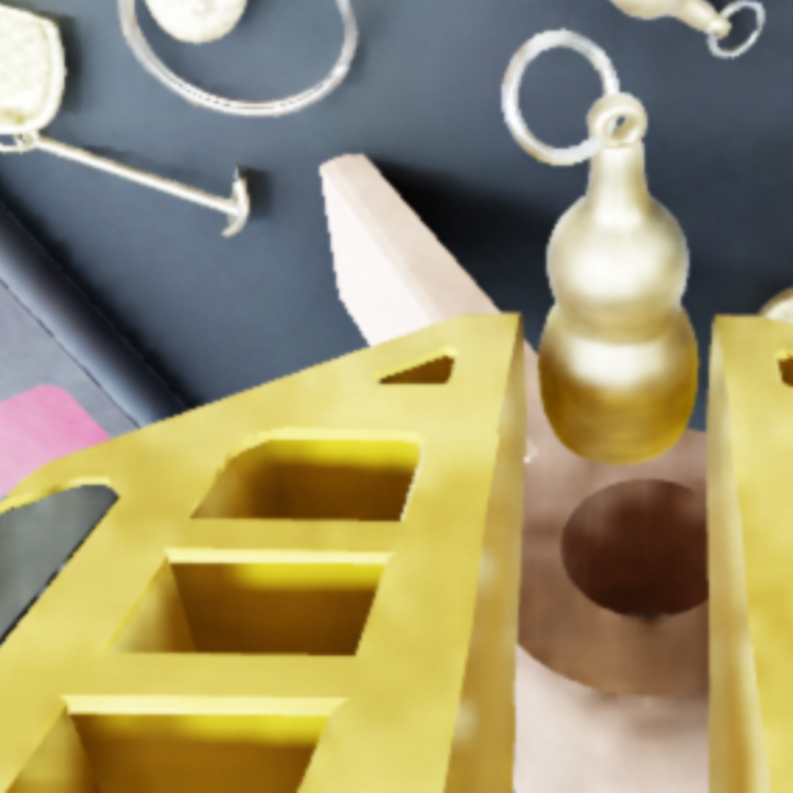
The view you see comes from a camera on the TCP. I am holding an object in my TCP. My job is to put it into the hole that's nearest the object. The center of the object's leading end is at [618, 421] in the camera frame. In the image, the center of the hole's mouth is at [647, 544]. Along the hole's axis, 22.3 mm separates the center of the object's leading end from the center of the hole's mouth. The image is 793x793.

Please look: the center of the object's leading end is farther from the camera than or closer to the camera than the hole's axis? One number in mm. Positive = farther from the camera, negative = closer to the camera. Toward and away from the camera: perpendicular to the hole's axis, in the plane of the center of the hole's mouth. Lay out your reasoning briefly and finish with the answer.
Leading end at [618, 421], hole at [647, 544]
Gap along the axis ≈ 22.3 mm
Pushed straight in, it lands at [619, 618]
Its miss has a component of 74.7 px closer to the camera
Scale that way ≈ 9.73 px/mm
Offset = 74.7 / 9.73 = 7.7 mm
So: -7.7
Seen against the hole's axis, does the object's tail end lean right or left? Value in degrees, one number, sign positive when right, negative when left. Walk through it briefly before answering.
Leading end at [618, 421]
30 mm back along its center line: [617, 56]
If it were straight, that would be at [616, 62]
The difference has a component of 0.3 px right
At about 16.27 px/mm, that's 0.3 / 16.27 = 0.0 mm
Its tail end leans asin(0.0 / 30) = 0° that way
So: 0
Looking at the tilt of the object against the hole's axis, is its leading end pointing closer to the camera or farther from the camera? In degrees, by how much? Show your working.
If it were straight, the object would be seen about 45° from end-on
It's seen about 47° from end-on
Its tail end leans 47 - 45 = 2° farther from the camera, so its leading end points closer to the camera
So: closer, 2°
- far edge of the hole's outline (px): [646, 478]
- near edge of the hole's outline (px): [647, 618]
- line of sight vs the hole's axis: 40°
